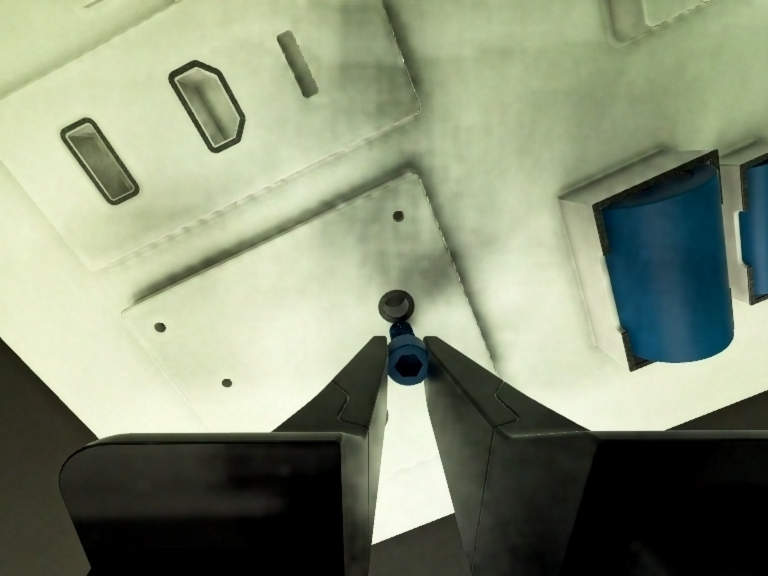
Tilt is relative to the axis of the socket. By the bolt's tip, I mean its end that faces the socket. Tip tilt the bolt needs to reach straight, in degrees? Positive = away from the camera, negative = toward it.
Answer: -8°

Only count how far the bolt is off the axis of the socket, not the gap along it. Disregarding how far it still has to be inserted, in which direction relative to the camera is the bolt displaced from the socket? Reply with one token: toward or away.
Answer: away

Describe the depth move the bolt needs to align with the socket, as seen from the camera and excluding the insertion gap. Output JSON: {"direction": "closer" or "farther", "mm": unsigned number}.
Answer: {"direction": "closer", "mm": 8.6}

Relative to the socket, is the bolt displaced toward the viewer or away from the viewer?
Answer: Away from the viewer
